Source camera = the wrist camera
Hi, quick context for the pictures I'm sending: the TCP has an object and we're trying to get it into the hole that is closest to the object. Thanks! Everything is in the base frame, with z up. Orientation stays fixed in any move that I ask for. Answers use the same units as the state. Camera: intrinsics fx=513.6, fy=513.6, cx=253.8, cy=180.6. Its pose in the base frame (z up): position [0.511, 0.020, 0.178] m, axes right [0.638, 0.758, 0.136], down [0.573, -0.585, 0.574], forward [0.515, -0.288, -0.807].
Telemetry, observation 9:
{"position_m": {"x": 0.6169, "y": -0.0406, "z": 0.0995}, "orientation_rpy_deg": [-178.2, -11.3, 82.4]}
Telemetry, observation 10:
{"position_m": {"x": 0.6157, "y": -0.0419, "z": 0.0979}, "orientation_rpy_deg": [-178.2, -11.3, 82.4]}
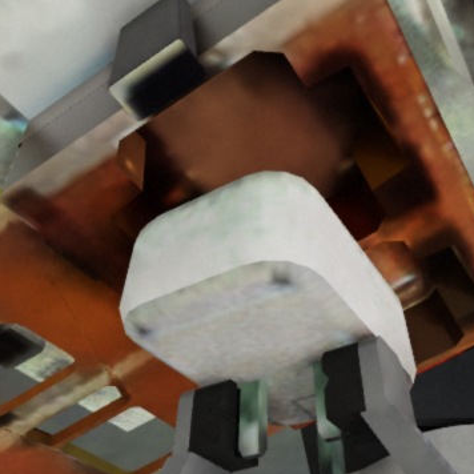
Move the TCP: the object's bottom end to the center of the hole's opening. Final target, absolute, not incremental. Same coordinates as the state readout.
{"x": 0.6082, "y": -0.0358, "z": 0.0710}
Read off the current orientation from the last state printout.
[-178.2, -11.3, 82.4]
